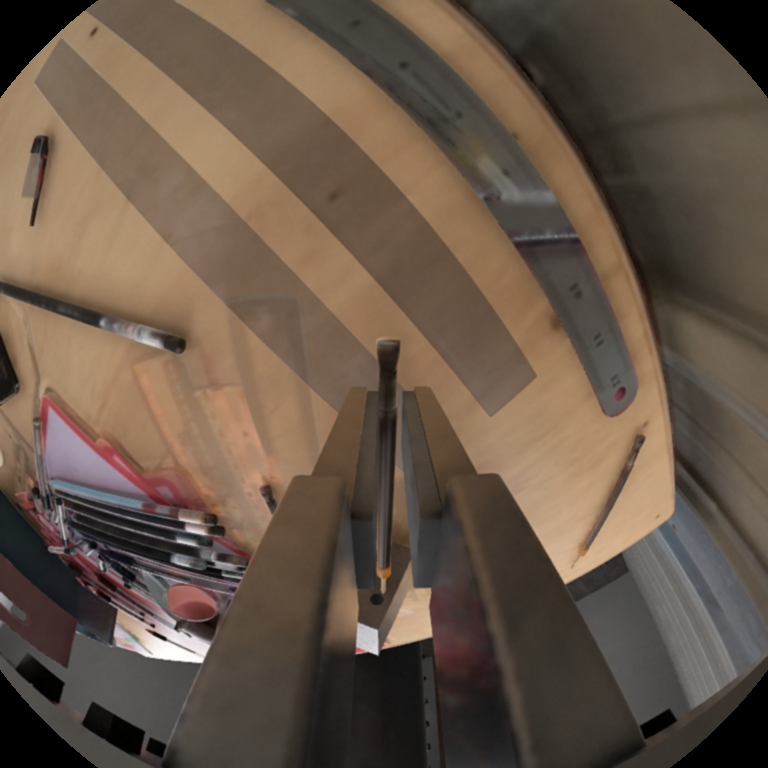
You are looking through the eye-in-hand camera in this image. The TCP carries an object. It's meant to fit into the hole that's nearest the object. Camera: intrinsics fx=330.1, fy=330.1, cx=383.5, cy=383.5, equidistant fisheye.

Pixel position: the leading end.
[383, 592]
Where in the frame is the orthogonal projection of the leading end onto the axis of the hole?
[376, 598]
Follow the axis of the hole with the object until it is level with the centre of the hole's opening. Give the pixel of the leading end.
[383, 594]
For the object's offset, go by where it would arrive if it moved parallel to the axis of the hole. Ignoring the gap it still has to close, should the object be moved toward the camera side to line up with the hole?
Yes
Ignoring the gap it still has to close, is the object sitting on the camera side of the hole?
No
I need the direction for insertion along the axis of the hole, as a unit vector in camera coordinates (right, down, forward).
[-0.01, 0.89, 0.46]
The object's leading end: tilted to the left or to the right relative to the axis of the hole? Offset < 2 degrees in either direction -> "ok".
ok
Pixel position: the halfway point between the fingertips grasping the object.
[390, 420]
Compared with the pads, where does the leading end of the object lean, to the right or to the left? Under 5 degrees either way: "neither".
neither
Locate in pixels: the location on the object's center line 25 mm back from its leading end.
[383, 568]
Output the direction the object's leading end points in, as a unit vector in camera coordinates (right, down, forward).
[-0.01, 0.89, 0.46]
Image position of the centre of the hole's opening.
[376, 599]
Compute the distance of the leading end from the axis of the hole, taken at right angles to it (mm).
4
